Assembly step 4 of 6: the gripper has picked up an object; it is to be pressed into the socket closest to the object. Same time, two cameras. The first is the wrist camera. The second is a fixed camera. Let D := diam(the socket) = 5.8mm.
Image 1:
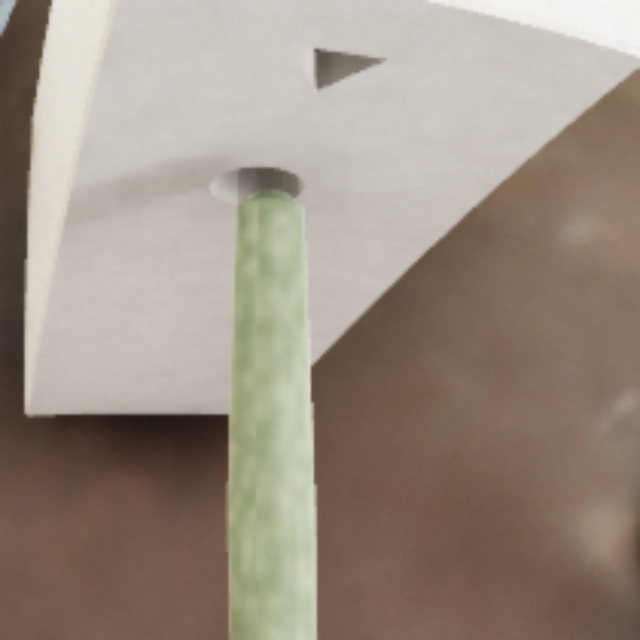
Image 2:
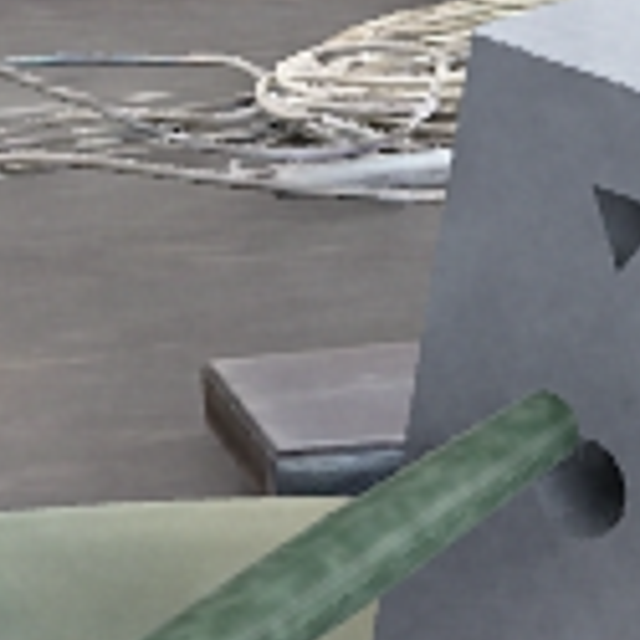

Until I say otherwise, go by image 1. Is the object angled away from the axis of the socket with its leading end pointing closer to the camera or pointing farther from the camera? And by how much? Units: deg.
9 deg closer

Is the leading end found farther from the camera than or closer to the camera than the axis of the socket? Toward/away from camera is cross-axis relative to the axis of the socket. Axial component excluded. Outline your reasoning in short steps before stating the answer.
Image 1: leading end at (269, 194), socket at (257, 187)
Image 2: leading end at (557, 418), socket at (580, 488)
Let g be the gap along the axis, d the offset away from image 1's camera, and s the offset to the right in image 1
s ≈ 0.8 mm
In image 1 it looks 0.5 mm out along the axis: 0.88 g + 0.48 d = 0.5
In image 2 it looks -4.0 mm across the axis (down is positive): 0.92 d + 0.38 s = -4.0
Solving: g = 3.1 mm, d = -4.7 mm
So: closer

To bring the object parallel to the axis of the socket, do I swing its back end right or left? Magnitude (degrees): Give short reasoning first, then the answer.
Leading end at (269, 194)
20 mm back along its center line: (271, 498)
If it were straight, that would be at (274, 490)
The difference has a component of 3.1 px left
At about 17.33 px/mm, that's 3.1 / 17.33 = 0.2 mm
Its back end leans asin(0.2 / 20) = 1° that way, so its leading end points right
So: 1 deg right
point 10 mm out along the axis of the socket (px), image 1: (258, 316)
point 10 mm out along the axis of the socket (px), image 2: (484, 527)
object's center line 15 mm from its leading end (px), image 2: (411, 516)
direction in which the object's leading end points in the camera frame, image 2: [0.48, -0.41, 0.78]
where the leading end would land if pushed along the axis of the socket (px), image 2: (587, 406)
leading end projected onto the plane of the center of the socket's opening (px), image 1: (269, 154)
